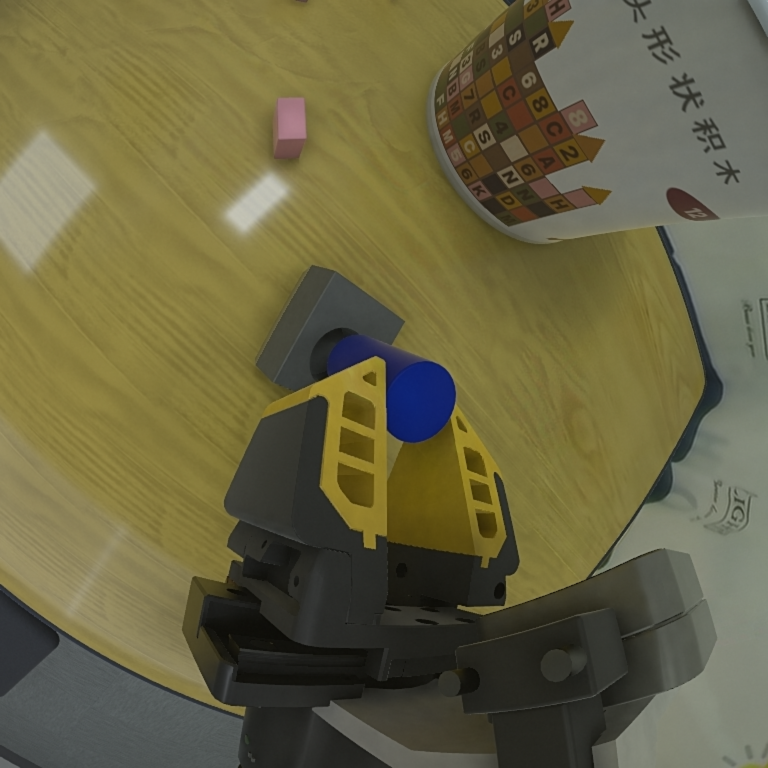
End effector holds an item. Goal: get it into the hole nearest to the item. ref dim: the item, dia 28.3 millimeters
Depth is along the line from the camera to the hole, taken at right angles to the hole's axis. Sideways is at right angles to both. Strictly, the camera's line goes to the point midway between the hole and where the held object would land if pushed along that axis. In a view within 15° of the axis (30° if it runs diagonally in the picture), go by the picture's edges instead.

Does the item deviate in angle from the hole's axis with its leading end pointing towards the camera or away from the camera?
Away

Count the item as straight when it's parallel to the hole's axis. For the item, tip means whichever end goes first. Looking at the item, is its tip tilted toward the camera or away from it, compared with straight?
away

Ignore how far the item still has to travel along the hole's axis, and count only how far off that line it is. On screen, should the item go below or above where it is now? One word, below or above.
below
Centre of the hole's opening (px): x=338, y=359
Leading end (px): x=355, y=364
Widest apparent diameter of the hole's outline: 65 px
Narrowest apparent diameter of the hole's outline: 52 px
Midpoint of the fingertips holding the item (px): x=404, y=379
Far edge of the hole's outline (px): x=359, y=372
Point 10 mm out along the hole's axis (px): x=349, y=365
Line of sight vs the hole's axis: 36 degrees
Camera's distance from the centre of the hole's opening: 18.7 cm
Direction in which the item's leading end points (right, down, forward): [-0.44, -0.26, 0.86]
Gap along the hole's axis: 14 mm
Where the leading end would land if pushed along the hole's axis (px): x=340, y=355
